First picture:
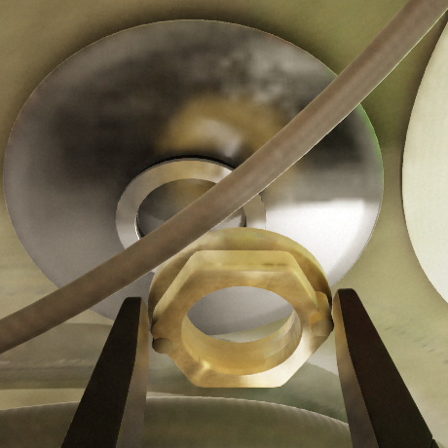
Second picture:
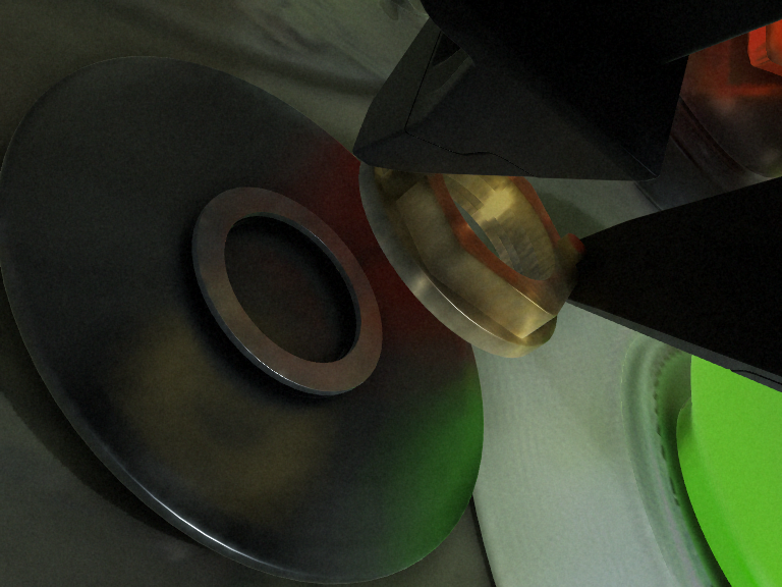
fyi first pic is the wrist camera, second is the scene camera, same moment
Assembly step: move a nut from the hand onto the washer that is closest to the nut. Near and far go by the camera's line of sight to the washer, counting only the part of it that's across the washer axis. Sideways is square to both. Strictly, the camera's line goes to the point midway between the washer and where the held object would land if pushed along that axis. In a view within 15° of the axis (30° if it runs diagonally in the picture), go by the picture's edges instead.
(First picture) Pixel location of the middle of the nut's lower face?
(239, 301)

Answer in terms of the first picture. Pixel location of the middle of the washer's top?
(191, 225)

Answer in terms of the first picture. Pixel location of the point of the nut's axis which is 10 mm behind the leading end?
(240, 330)

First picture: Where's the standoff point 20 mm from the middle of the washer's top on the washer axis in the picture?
(189, 271)

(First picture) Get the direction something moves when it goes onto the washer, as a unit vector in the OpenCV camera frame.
[-0.03, -0.53, 0.85]

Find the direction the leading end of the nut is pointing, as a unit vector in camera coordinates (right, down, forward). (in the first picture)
[-0.02, -0.48, 0.88]

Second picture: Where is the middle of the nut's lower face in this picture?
(455, 247)

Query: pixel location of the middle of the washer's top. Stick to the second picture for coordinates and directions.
(297, 284)

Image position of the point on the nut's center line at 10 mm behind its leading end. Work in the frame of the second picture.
(496, 214)

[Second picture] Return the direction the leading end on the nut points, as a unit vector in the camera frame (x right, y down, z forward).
[-0.67, 0.54, 0.51]

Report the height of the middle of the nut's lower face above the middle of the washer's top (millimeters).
29.4 mm

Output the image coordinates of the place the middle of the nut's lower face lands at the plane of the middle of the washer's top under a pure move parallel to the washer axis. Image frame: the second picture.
(346, 324)

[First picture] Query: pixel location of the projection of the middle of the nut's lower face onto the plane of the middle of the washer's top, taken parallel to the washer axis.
(234, 229)

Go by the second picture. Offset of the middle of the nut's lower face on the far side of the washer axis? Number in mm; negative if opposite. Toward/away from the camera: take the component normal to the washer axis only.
5.1

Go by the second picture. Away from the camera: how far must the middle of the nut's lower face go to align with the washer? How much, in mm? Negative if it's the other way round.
-5.1

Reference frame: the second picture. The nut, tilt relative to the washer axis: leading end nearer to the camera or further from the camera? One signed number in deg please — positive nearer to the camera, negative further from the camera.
2

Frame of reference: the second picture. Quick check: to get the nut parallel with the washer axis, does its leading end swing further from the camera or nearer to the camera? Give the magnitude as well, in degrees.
Further, 2°

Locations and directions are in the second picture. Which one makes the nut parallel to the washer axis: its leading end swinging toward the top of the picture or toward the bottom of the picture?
Up

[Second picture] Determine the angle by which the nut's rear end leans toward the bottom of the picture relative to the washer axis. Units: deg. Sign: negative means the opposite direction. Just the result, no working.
-3

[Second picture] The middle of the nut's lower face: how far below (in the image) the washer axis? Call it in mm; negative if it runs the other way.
11.9

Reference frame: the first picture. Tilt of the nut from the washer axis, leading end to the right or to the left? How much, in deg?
Right, 1°

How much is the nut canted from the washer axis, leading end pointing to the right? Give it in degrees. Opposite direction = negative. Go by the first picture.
1
